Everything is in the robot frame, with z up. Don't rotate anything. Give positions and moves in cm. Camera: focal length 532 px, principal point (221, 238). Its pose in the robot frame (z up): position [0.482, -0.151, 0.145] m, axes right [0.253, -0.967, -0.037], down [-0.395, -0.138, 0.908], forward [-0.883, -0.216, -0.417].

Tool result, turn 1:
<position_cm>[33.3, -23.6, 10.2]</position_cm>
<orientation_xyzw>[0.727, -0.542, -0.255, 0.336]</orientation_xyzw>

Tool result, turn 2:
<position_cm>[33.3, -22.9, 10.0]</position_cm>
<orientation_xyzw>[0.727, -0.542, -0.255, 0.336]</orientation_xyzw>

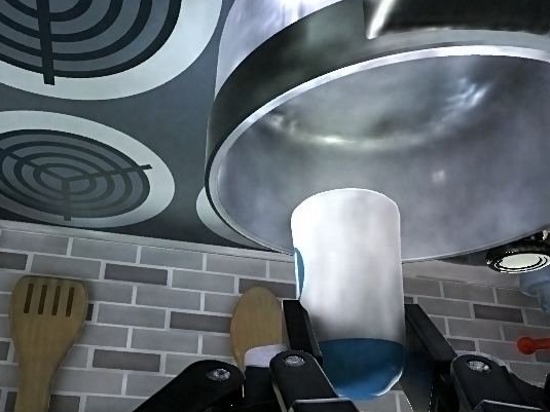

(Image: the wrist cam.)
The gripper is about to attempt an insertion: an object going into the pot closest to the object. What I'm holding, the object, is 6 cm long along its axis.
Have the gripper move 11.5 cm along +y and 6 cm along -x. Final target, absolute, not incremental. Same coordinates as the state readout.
[27.3, -11.4, 10.0]
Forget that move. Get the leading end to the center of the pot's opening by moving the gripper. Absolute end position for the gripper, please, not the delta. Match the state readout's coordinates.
[34.8, -24.2, 9.9]
